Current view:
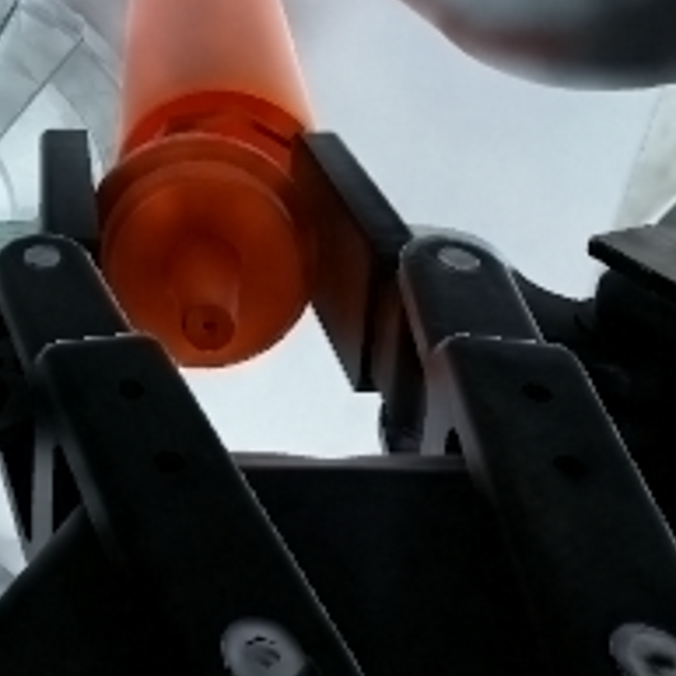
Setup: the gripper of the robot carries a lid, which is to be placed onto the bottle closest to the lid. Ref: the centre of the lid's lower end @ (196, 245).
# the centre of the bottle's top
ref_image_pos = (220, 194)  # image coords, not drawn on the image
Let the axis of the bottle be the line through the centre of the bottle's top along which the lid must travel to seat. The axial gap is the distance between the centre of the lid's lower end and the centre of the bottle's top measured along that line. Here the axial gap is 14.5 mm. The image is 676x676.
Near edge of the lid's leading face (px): (171, 133)
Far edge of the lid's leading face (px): (220, 355)
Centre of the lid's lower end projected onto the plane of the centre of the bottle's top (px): (188, 197)
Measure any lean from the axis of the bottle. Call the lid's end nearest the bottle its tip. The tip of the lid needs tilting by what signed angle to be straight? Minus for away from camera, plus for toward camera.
+13°
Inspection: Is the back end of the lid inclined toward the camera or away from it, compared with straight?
The back end is inclined 13° toward the camera.
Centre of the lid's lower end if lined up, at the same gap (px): (232, 241)
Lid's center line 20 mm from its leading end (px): (212, 292)
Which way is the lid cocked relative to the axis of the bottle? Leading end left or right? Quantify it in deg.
3° left
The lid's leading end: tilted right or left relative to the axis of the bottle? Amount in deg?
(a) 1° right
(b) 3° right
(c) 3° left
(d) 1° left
c
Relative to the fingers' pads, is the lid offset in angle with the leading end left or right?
Right
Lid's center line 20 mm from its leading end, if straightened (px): (210, 325)
